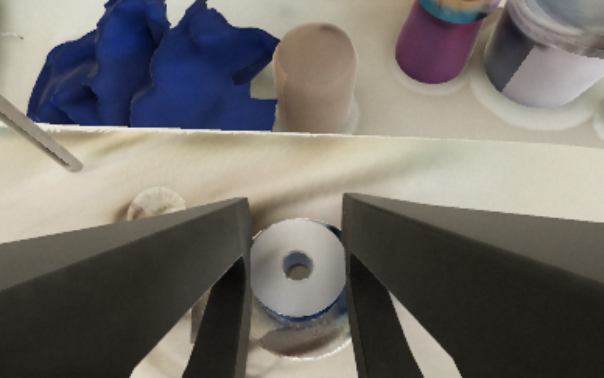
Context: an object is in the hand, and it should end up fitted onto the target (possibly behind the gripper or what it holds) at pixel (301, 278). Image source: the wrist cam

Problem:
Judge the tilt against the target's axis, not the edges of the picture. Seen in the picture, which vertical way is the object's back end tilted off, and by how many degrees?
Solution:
Up, 4°
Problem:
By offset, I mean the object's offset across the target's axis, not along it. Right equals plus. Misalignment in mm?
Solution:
-0.7 mm
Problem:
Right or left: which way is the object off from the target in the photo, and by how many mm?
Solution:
Left, 0.7 mm
